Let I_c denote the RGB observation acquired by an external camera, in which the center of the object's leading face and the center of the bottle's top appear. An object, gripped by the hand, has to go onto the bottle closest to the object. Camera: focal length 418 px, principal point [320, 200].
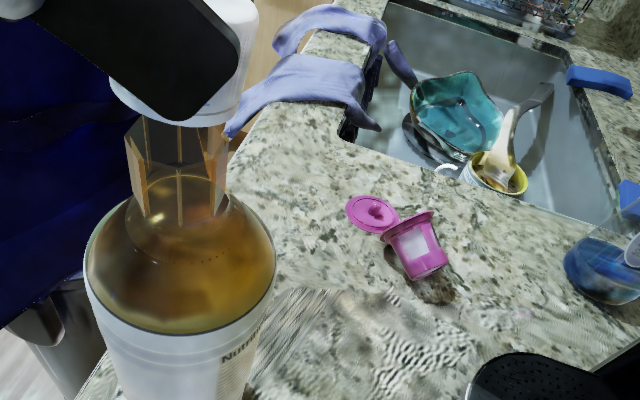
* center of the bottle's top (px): [178, 137]
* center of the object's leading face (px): [177, 90]
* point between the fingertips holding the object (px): [227, 58]
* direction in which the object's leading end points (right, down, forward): [-0.34, 0.72, 0.61]
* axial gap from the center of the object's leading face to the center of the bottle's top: 13.4 mm
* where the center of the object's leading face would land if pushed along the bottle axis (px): [178, 131]
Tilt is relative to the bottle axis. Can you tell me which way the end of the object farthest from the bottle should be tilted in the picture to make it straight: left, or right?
Left
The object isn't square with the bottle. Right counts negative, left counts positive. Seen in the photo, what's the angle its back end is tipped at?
-9°
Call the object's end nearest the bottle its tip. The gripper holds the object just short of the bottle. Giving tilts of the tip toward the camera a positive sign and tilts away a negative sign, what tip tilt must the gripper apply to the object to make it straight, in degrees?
-4°
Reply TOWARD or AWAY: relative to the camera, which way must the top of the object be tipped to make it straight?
TOWARD
